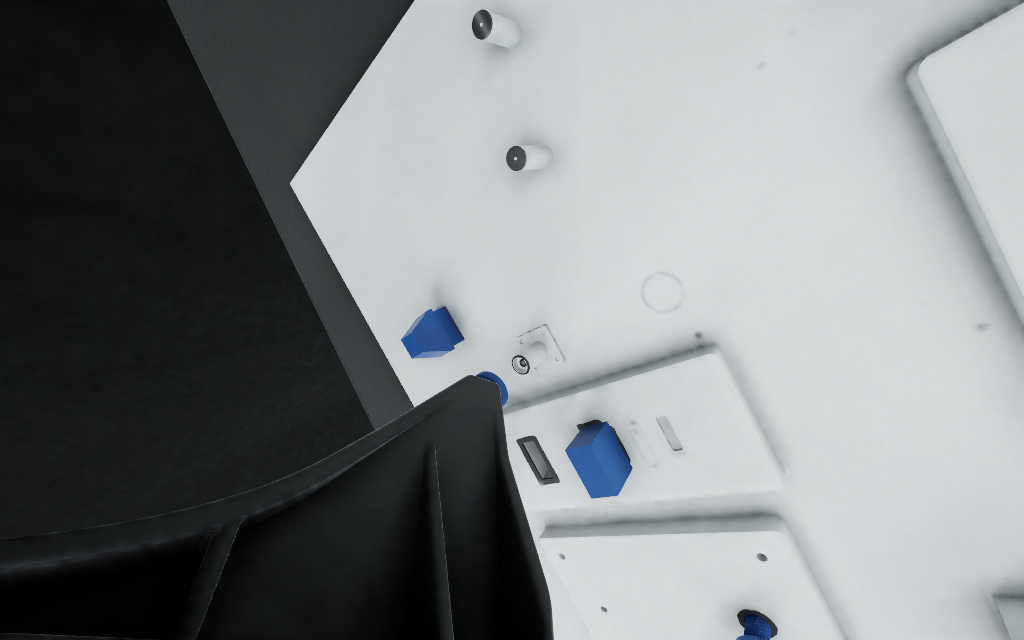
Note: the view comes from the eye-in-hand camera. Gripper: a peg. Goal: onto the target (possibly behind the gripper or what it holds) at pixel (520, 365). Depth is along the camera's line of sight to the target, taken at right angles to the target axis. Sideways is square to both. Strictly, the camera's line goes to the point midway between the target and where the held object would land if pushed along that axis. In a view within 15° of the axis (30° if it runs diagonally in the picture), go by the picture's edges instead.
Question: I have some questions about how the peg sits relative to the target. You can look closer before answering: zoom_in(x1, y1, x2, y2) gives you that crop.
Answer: zoom_in(450, 330, 550, 430)
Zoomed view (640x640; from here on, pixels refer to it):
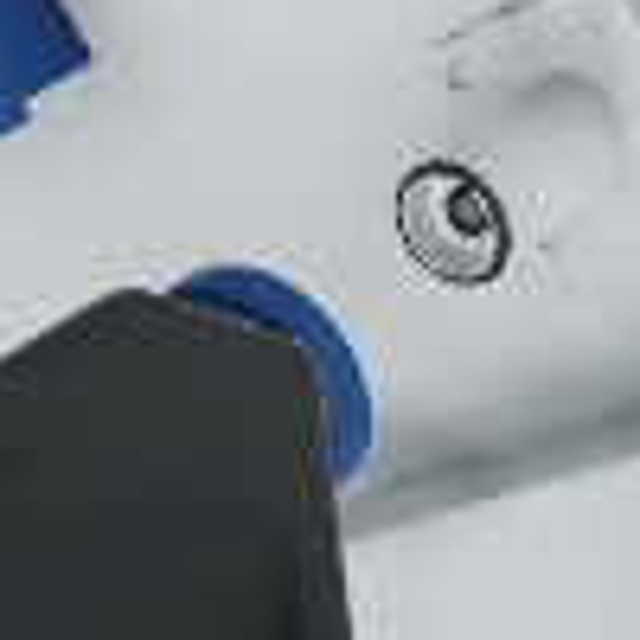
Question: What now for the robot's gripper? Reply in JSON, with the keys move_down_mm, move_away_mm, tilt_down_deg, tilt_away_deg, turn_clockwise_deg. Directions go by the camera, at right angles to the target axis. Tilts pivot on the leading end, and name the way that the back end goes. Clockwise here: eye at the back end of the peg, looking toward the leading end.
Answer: {"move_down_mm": -0.4, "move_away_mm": 0.2, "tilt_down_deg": -1, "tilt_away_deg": 1, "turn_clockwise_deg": 0}
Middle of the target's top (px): [448, 227]
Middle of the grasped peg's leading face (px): [265, 379]
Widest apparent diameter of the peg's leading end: 263 px
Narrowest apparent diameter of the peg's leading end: 184 px
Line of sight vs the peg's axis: 46°
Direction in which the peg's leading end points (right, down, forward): [0.52, -0.33, 0.79]
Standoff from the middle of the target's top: 20.2 mm
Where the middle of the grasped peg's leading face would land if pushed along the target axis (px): [454, 230]
